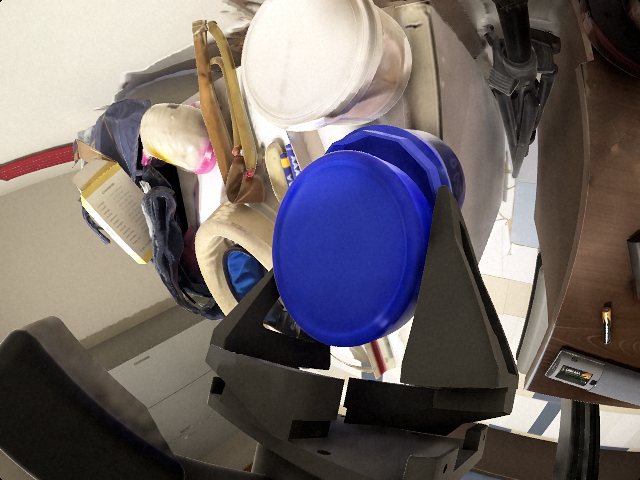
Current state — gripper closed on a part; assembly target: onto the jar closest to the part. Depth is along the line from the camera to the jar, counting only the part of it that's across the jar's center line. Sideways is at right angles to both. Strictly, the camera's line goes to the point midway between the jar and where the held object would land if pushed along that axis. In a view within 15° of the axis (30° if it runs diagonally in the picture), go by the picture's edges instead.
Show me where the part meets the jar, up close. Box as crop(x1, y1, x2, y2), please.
crop(130, 50, 480, 400)
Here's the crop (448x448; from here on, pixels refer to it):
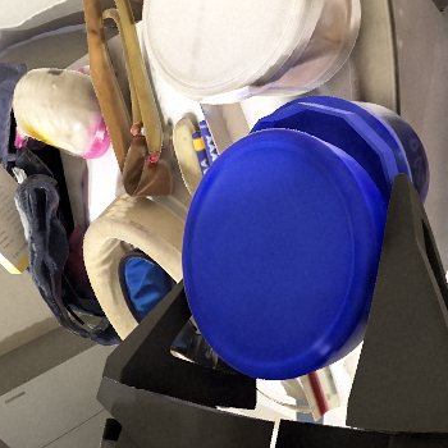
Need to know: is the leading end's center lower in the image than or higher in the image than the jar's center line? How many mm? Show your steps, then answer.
Leading end at [283, 254], jar at [303, 199]
Gap along the axis ≈ 21.6 mm
Pushed straight on, it lands at [315, 235]
Its miss has a component of 37.1 px toward the bottom of the picture
Scale that way ≈ 2.72 px/mm
Offset = 37.1 / 2.72 = 13.6 mm
Final answer: lower, 13.6 mm
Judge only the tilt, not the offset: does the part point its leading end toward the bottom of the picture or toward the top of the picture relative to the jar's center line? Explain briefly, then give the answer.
Leading end at [283, 254]
10 mm back along its center line: [263, 254]
If it were straight, that would be at [265, 266]
The difference has a component of 11.6 px toward the top of the picture
At about 3.31 px/mm, that's 11.6 / 3.31 = 3.5 mm
Its tail end leans asin(3.5 / 10) = 20° that way, so its leading end points toward the bottom of the picture
Final answer: down
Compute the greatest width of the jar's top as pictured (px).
186 px
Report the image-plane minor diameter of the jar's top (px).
156 px
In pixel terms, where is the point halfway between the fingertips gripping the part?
[310, 211]
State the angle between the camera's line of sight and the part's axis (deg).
38 degrees
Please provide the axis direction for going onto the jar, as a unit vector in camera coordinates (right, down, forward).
[0.63, -0.32, 0.71]
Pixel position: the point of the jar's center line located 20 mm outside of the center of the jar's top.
[272, 212]
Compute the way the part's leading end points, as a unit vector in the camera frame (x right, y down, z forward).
[0.71, 0.04, 0.71]
